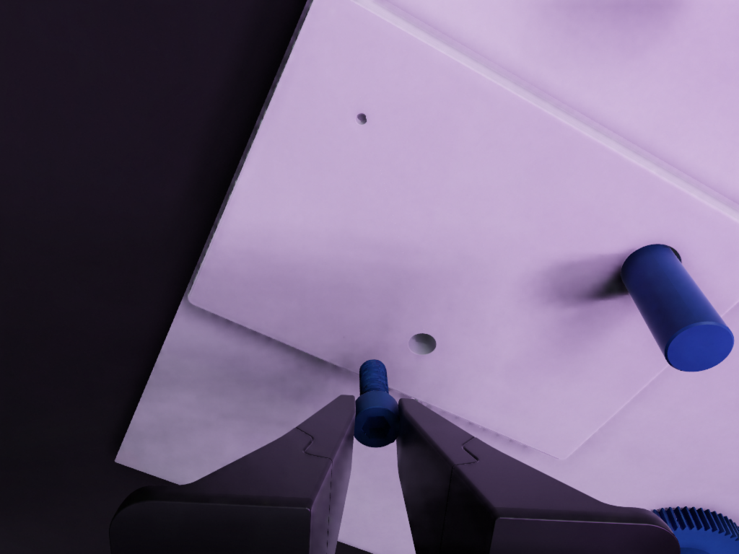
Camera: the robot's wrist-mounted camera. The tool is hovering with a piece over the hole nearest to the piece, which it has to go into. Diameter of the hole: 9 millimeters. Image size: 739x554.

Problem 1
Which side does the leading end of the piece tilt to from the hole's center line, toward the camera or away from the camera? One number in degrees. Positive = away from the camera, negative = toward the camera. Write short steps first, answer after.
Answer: Leading end at [372, 371]
20 mm back along its center line: [375, 410]
If it were straight, that would be at [369, 420]
The difference has a component of 9.8 px toward the camera
At about 2.59 px/mm, that's 9.8 / 2.59 = 3.8 mm
Its back end leans asin(3.8 / 20) = 11° that way, so its leading end points away from the camera
Answer: 11

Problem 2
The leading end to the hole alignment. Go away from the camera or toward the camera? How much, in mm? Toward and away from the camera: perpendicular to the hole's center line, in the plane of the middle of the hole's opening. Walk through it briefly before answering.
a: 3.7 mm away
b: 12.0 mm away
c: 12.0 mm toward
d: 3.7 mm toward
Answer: Leading end at [372, 371], hole at [422, 344]
Gap along the axis ≈ 17.8 mm
Pushed straight in, it lands at [375, 334]
Its miss has a component of 8.7 px toward the camera
Scale that way ≈ 2.37 px/mm
Offset = 8.7 / 2.37 = 3.7 mm
Answer: a

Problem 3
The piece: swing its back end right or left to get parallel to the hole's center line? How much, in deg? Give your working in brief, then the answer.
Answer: Leading end at [372, 371]
20 mm back along its center line: [375, 410]
If it were straight, that would be at [369, 420]
The difference has a component of 6.9 px right
At about 3.66 px/mm, that's 6.9 / 3.66 = 1.9 mm
Its back end leans asin(1.9 / 20) = 5° that way, so its leading end points left
Answer: left, 5°

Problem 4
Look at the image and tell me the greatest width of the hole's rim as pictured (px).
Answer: 27 px

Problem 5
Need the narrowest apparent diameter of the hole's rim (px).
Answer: 21 px

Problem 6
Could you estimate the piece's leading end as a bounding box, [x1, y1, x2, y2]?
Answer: [359, 359, 386, 382]

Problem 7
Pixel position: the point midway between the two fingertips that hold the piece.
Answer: [380, 408]

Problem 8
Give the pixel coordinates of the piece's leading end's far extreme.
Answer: [373, 383]

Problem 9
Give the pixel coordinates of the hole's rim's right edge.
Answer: [435, 344]

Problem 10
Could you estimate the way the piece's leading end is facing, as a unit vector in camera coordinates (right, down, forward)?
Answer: [-0.04, -0.38, 0.92]

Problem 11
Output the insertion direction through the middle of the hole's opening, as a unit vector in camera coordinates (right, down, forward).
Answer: [0.06, -0.55, 0.84]

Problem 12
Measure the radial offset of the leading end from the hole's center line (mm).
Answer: 15.7 mm

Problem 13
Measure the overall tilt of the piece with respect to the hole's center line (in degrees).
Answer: 12°
